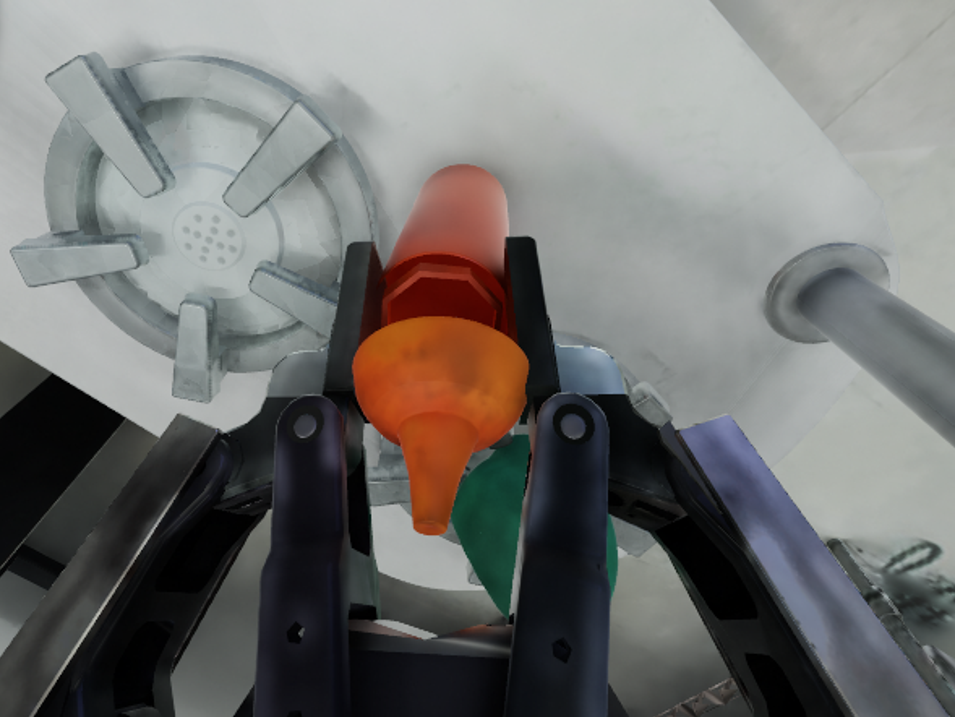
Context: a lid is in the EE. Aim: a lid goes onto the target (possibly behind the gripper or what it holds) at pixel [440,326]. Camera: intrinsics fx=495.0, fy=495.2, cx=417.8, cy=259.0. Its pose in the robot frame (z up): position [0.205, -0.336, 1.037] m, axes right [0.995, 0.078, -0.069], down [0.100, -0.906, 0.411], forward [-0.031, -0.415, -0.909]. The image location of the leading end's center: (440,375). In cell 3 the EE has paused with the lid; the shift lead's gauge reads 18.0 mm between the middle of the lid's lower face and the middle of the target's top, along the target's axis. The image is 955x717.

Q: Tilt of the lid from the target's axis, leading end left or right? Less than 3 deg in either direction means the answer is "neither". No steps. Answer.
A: neither
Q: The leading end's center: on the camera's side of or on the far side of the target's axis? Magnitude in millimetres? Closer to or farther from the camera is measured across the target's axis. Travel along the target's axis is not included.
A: 0 mm
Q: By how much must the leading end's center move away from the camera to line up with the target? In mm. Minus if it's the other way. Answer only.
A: 0
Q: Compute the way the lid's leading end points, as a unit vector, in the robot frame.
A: [-0.04, 0.27, -0.96]
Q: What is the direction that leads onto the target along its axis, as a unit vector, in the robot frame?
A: [0.00, 0.00, -1.00]
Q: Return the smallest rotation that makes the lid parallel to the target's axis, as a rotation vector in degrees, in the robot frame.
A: [-16, -2, 0]
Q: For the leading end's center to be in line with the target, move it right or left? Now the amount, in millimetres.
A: 1 mm left
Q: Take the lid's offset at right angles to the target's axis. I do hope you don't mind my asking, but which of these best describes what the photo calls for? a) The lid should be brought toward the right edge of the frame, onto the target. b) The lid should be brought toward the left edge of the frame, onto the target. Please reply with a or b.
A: b
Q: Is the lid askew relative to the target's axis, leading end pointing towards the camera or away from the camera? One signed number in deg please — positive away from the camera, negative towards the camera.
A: -16
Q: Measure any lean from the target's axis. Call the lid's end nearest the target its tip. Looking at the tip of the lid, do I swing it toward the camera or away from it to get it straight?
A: Away
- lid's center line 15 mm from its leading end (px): (439,445)
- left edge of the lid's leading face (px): (352,371)
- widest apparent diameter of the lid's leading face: 178 px
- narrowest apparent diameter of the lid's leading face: 109 px
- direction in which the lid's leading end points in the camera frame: [0.05, -0.64, 0.77]
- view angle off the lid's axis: 53 deg
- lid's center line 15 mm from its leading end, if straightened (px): (438,429)
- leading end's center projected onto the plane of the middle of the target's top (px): (443,327)
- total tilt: 16 deg
